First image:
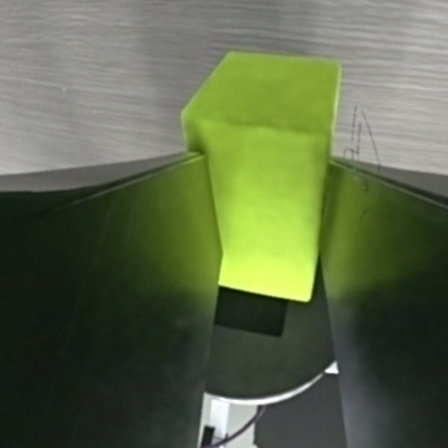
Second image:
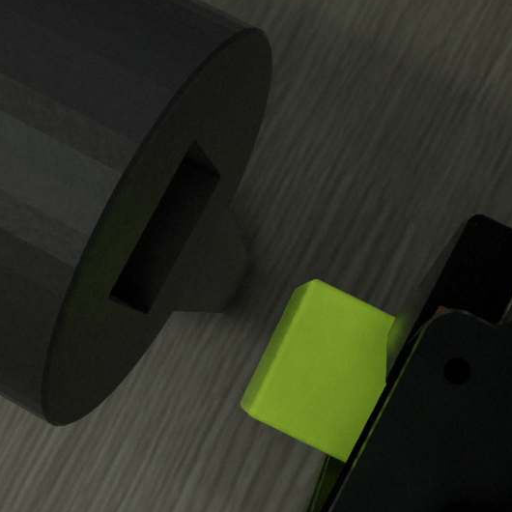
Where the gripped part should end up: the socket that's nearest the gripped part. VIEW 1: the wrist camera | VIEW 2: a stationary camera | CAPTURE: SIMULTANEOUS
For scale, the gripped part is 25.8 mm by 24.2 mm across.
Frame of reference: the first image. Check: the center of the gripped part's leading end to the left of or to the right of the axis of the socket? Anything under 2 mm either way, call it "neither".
right
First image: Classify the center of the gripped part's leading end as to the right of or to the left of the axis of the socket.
right
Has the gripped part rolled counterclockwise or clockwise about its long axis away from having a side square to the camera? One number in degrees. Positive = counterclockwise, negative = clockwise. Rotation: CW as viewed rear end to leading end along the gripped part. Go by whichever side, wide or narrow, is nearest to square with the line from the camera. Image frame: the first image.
-13
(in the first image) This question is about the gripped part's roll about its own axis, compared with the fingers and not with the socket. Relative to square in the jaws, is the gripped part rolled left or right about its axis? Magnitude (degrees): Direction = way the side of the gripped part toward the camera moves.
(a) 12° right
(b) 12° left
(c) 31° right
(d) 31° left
b
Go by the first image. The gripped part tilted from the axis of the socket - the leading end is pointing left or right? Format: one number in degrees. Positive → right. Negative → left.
-1
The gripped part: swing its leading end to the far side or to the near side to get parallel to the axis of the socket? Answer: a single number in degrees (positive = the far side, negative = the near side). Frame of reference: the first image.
+11
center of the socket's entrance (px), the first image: (244,284)
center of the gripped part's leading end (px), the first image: (271,253)
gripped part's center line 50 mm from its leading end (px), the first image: (270,85)
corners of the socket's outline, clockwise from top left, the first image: (212,236), (296,250), (281,337), (188,318)
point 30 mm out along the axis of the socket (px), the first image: (236,244)
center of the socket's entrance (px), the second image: (168,232)
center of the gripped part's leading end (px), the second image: (273,345)
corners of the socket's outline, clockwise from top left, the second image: (194,137), (221,176), (147,314), (106,299)
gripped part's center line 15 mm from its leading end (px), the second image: (353,384)
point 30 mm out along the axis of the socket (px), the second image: (323,314)
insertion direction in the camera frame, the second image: [-0.87, -0.46, 0.17]
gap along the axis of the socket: 24.9 mm
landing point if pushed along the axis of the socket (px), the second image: (146,277)
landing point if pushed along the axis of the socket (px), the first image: (271,285)
